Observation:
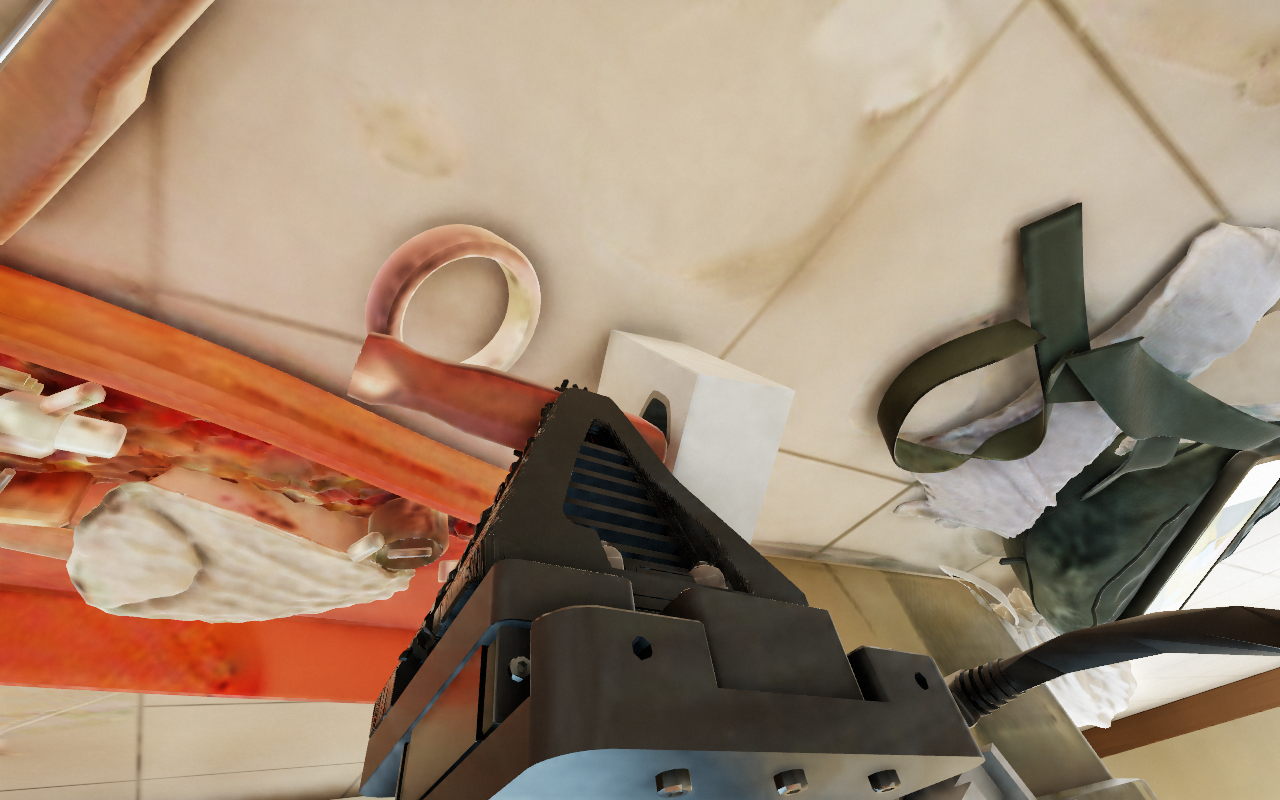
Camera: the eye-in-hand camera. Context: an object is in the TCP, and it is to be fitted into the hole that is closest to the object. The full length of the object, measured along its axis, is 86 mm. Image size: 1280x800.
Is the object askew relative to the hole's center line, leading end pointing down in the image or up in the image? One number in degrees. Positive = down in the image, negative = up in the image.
10
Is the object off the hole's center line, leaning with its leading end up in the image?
No
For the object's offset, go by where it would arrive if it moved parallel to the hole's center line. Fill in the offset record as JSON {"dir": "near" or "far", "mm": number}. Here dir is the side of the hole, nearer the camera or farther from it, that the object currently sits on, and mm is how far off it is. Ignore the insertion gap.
{"dir": "near", "mm": 9.7}
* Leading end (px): [659, 456]
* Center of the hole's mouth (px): [652, 430]
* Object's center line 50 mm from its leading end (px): [498, 406]
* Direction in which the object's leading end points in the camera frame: [0.87, 0.31, 0.39]
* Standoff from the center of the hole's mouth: 1.3 mm
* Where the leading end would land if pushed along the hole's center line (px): [663, 456]
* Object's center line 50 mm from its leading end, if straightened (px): [491, 439]
